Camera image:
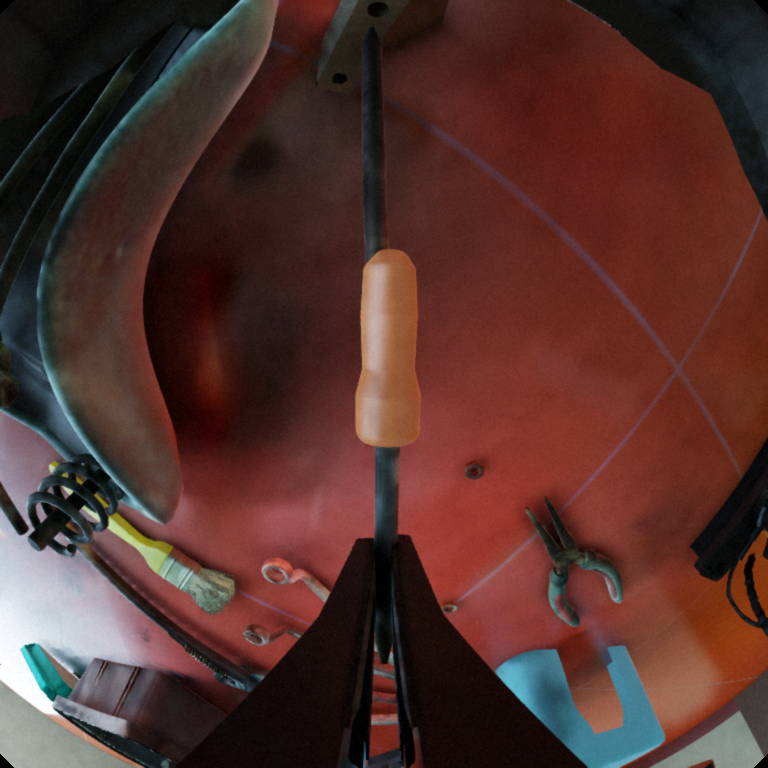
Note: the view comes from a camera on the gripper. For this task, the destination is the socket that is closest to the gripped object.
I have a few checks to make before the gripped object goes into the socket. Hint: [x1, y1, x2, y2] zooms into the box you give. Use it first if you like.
[320, 0, 450, 130]
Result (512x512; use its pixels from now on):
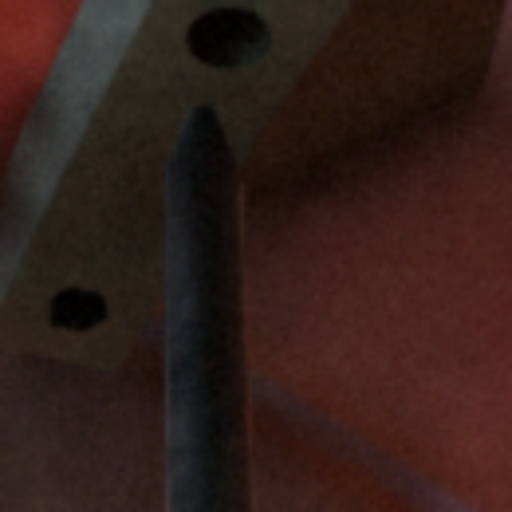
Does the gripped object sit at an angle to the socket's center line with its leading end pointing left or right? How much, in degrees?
Right, 0.1 degrees
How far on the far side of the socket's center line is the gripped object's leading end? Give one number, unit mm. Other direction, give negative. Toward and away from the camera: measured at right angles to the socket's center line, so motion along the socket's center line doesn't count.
5.7
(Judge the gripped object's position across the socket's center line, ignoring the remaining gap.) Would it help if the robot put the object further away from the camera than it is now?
No
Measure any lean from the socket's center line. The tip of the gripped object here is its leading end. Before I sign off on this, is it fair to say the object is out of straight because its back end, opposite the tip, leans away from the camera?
Yes
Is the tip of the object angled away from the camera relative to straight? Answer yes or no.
no
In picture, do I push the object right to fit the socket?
Yes
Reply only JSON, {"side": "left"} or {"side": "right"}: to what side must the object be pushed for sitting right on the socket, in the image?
{"side": "right"}
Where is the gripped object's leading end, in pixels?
[202, 113]
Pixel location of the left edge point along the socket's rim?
[185, 39]
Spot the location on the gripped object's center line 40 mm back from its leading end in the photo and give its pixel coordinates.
[201, 495]
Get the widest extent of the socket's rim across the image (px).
86 px
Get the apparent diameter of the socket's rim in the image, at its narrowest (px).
61 px
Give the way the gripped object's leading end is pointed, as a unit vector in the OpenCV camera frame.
[-0.01, -0.99, -0.11]
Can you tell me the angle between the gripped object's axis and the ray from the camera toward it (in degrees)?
41.1 degrees
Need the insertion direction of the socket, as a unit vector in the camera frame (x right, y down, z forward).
[-0.02, -1.00, 0.02]
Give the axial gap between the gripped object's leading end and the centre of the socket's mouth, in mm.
3.2 mm
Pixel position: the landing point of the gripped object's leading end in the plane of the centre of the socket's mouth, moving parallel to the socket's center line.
[202, 94]
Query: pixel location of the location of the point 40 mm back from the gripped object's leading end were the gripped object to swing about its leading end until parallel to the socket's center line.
[201, 446]
